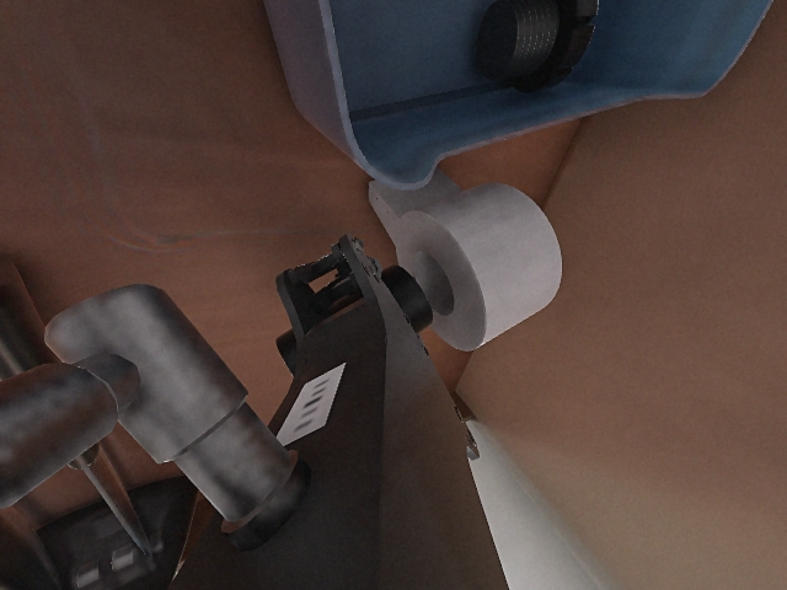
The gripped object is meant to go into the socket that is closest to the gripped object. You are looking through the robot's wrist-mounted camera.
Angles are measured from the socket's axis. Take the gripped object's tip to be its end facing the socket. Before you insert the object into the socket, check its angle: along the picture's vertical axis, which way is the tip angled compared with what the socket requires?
Up
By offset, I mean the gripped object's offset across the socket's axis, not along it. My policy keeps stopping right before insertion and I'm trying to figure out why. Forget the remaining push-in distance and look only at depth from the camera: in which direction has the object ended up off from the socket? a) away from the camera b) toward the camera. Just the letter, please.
b
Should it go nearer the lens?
No
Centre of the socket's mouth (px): [432, 284]
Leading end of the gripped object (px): [409, 295]
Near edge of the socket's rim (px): [447, 277]
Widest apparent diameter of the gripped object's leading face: 72 px
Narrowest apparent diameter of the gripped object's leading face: 25 px
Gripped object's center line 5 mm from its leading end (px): [403, 299]
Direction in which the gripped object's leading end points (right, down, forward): [0.80, -0.52, 0.30]
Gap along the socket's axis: 0.0175 m
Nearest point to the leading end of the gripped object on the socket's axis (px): [408, 295]
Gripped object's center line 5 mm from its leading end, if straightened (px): [402, 298]
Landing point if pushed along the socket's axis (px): [433, 283]
